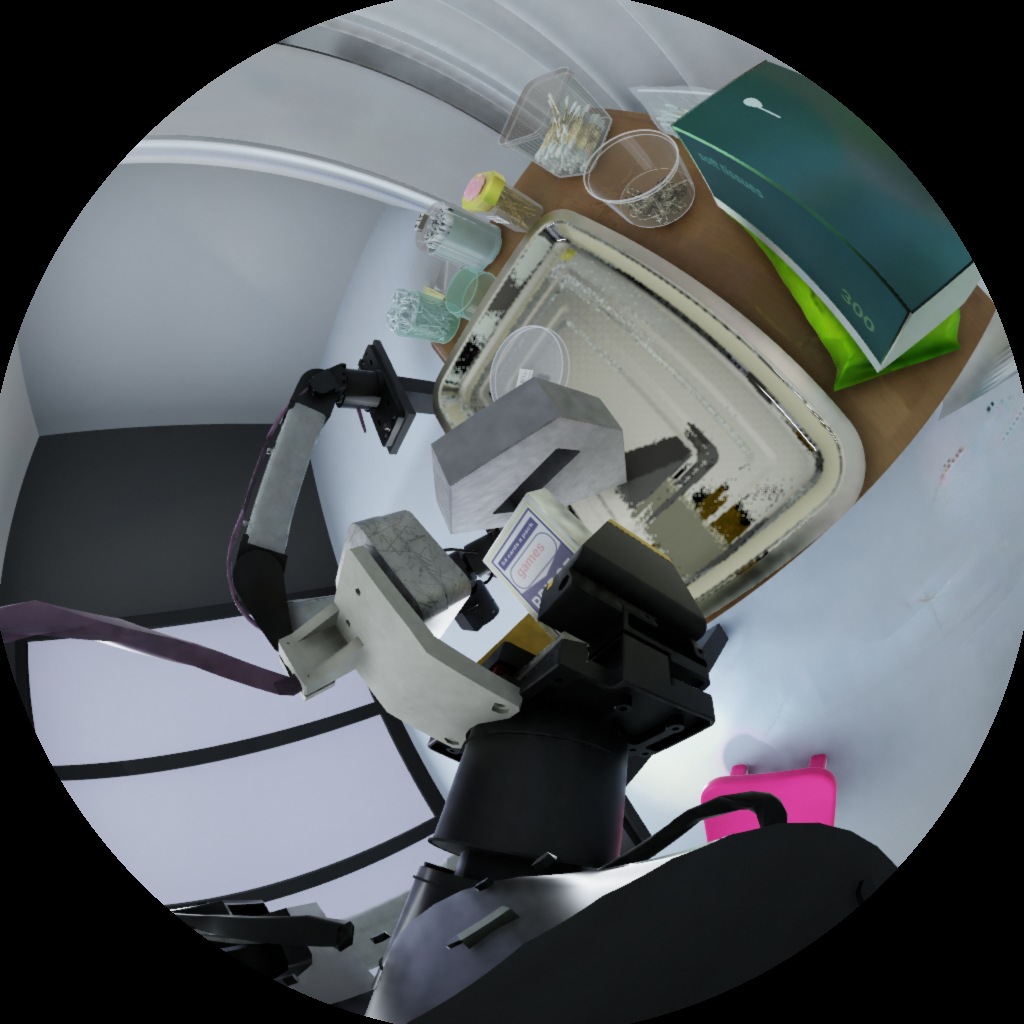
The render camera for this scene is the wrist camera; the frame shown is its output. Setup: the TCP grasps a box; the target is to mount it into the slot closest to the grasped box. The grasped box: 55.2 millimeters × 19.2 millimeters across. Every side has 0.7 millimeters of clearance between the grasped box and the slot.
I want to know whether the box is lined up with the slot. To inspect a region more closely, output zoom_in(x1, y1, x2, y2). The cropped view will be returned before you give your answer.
zoom_in(390, 410, 630, 650)
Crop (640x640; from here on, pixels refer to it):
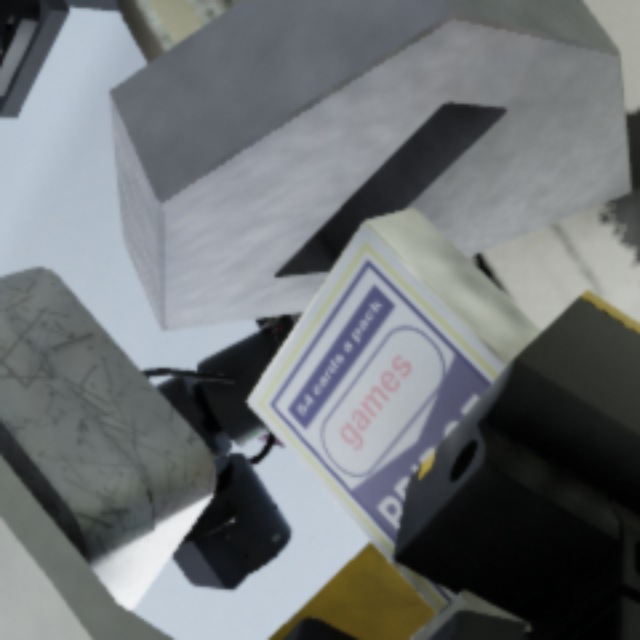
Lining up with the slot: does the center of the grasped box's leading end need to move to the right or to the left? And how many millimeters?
right, 21.7 mm
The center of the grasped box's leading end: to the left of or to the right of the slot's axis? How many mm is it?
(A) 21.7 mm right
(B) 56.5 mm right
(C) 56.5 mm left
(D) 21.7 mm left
D
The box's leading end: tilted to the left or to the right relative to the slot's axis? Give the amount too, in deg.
left, 16°
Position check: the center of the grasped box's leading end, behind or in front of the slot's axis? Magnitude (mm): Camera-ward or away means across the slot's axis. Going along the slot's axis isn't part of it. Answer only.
behind, 18.6 mm
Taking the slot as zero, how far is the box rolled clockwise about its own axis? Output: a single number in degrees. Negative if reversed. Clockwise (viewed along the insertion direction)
1
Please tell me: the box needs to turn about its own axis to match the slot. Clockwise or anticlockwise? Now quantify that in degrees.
anticlockwise, 1°
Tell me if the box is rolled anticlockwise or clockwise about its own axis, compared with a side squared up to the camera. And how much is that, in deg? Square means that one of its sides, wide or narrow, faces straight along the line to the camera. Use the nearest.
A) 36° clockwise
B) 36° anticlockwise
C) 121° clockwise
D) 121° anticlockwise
B
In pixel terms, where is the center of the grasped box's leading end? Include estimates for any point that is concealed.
x=325, y=307
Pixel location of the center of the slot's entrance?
x=386, y=196
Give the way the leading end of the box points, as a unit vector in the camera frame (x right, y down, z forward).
[-0.65, -0.68, 0.34]
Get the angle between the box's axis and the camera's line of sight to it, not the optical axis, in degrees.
72°
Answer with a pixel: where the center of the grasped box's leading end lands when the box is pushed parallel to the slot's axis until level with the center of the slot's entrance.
x=308, y=274
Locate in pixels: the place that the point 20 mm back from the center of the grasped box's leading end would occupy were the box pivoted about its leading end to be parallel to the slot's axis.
x=366, y=389
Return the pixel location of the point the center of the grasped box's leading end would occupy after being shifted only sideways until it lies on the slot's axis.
x=405, y=230
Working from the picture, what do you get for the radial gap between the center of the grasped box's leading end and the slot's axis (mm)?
28.6 mm
